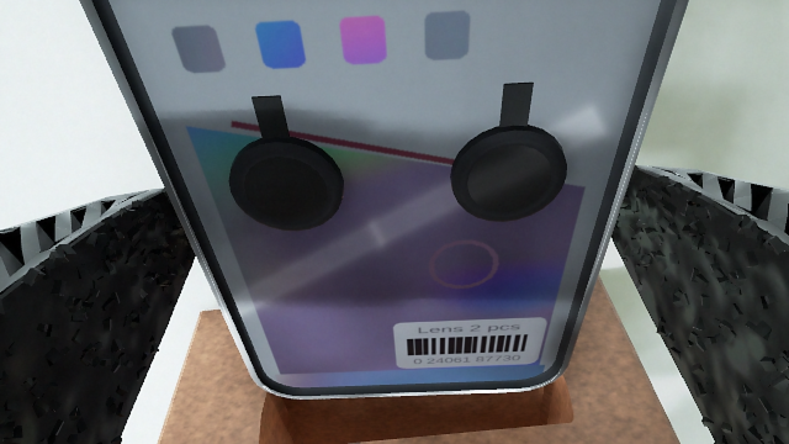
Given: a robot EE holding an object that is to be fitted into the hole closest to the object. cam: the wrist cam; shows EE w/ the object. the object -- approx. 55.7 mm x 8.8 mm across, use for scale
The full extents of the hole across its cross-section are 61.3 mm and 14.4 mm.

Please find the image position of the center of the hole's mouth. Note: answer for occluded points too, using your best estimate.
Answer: (412, 401)

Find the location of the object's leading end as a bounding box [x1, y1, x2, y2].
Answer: [284, 354, 534, 402]

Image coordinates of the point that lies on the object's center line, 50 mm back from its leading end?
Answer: (396, 157)

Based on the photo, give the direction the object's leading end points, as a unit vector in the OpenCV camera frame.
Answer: [0.05, 0.74, 0.67]

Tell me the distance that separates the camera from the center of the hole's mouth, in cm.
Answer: 10.5 cm

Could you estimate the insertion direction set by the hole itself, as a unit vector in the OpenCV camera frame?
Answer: [0.11, 0.75, 0.65]

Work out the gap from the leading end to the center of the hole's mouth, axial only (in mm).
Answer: 8.3 mm

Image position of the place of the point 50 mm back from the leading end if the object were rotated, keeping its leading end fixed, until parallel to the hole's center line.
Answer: (371, 154)

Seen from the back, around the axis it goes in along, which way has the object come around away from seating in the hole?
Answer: Clockwise

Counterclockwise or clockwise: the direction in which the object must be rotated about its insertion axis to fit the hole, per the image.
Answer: counterclockwise

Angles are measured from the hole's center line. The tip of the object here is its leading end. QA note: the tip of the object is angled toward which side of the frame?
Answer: Left

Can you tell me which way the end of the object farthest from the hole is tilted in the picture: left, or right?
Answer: Right

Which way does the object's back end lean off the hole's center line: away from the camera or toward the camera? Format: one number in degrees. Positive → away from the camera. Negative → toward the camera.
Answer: -2

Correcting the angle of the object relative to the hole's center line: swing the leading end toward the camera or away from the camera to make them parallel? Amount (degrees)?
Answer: Toward, 2°

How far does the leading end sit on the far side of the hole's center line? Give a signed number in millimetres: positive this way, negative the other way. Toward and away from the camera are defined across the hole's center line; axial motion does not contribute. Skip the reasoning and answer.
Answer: 0.1
